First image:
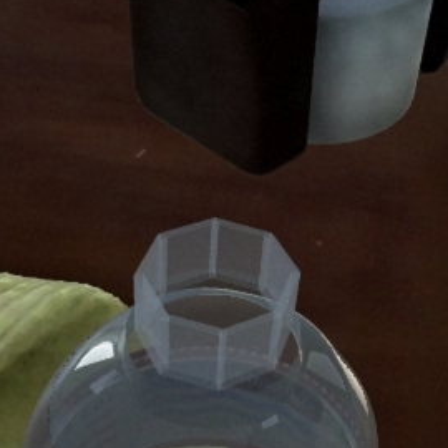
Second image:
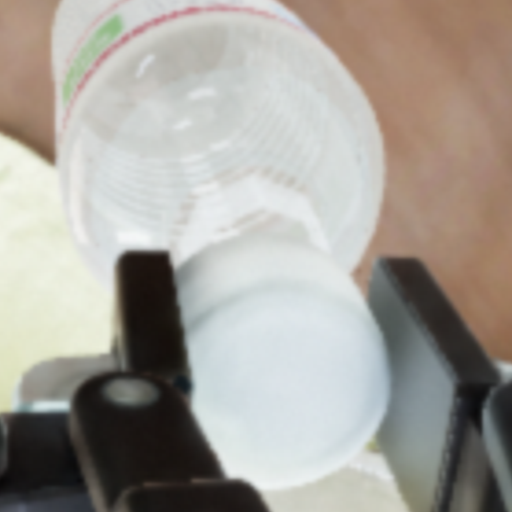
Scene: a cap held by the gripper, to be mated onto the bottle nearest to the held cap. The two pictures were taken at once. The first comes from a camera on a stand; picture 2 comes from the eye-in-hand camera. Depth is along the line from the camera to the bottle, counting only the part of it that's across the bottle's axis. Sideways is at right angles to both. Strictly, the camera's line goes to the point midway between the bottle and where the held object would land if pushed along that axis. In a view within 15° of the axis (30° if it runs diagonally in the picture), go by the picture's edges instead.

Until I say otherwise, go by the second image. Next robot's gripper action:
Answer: Move the cap 4.5 mm to the right and 7.7 mm away from the viewer. Then guide it straight on.
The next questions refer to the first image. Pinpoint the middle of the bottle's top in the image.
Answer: (218, 274)
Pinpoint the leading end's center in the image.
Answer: (300, 72)
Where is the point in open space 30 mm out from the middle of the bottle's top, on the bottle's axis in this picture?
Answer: (229, 117)
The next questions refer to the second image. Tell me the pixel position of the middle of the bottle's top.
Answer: (262, 270)
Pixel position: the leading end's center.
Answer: (255, 334)
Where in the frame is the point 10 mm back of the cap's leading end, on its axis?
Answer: (267, 367)
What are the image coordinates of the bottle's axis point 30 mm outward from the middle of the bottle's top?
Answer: (297, 348)
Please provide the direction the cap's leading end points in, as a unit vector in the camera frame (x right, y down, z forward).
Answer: [-0.04, -0.36, 0.93]
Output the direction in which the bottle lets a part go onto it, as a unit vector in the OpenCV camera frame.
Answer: [-0.05, -0.36, 0.93]
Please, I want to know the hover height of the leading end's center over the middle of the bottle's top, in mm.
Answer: 36.5
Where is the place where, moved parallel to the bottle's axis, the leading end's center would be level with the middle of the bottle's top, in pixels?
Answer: (219, 240)
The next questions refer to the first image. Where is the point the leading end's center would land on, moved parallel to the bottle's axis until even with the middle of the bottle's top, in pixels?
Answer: (276, 266)
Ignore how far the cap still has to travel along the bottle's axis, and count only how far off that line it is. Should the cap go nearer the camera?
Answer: Yes
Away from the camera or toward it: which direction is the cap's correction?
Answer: Toward the camera.
